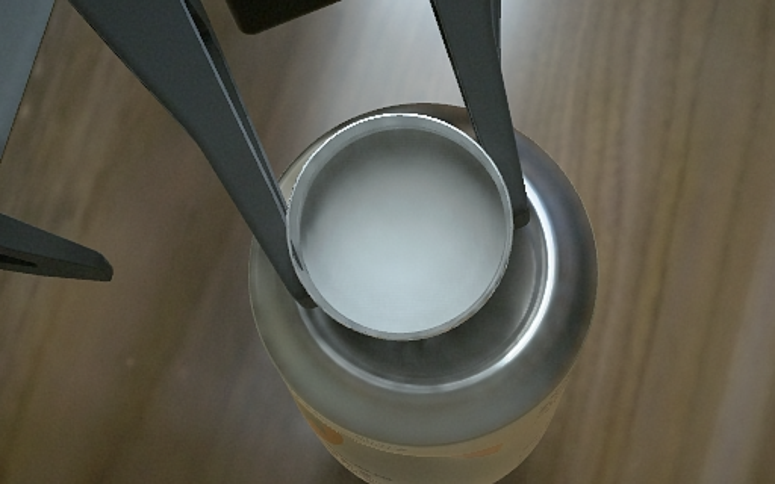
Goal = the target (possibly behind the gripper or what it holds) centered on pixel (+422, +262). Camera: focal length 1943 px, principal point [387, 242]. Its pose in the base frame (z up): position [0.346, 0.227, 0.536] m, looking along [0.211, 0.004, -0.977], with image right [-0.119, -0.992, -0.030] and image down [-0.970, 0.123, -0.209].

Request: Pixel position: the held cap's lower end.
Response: [404, 232]
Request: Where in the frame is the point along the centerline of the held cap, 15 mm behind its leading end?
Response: [399, 226]
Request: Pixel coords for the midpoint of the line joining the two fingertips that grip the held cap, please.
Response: [415, 263]
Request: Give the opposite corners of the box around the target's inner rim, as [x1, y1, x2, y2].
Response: [302, 145, 543, 381]
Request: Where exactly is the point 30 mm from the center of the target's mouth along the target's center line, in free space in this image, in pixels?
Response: [420, 227]
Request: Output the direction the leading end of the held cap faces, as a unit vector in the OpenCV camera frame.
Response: [0.06, 0.07, 1.00]
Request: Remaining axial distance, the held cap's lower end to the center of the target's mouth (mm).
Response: Can't tell exactly from nearly end-on: roughly 2 to 39 mm. A look from the side would help.
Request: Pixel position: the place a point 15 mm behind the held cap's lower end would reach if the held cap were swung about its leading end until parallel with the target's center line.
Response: [402, 214]
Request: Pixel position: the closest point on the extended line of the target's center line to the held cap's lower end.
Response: [421, 247]
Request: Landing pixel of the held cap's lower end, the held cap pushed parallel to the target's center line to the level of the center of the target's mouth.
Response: [405, 248]
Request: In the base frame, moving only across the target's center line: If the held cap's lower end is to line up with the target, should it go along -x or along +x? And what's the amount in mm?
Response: -x, 2.9 mm
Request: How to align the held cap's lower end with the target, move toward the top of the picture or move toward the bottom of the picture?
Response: Down
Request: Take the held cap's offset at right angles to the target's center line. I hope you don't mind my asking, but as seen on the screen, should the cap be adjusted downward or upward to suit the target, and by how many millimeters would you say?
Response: Downward, 2.6 mm
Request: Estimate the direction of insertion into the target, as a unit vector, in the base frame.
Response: [0.00, 0.00, -1.00]
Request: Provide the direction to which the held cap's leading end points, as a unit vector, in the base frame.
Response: [0.14, -0.04, -0.99]
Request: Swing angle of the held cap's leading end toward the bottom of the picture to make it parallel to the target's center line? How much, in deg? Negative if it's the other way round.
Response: +8
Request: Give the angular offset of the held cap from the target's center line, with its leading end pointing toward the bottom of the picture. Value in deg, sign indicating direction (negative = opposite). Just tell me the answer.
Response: -8
